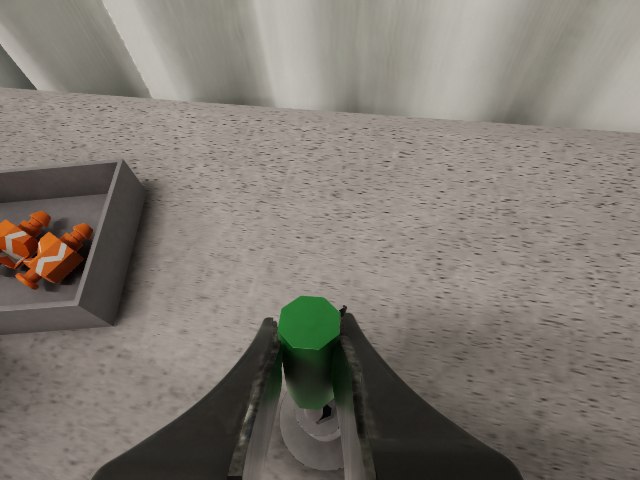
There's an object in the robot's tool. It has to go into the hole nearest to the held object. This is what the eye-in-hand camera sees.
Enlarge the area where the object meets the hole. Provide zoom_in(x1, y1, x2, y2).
zoom_in(270, 380, 370, 480)
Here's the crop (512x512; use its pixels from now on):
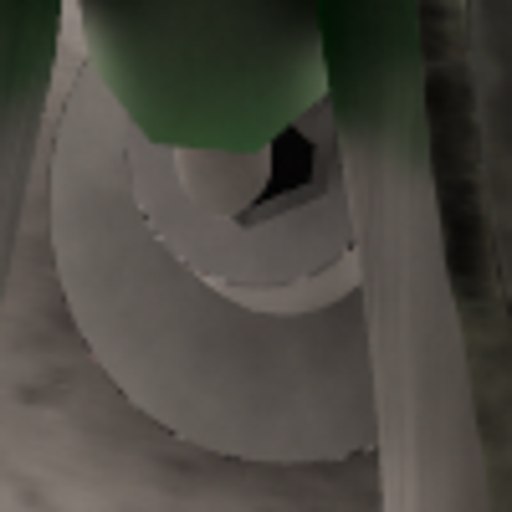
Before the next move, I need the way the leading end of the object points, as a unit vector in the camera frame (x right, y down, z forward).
[0.01, 0.70, 0.72]
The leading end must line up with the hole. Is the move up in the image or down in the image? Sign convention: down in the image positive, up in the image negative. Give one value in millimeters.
-4.9
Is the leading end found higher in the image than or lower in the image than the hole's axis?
Lower
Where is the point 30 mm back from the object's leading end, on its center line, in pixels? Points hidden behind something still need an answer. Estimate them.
[217, 38]
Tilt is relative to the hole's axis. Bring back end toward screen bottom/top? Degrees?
Toward screen bottom, 13°
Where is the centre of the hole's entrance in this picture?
[259, 135]
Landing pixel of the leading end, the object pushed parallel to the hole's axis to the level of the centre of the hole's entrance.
[229, 202]
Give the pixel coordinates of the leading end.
[225, 197]
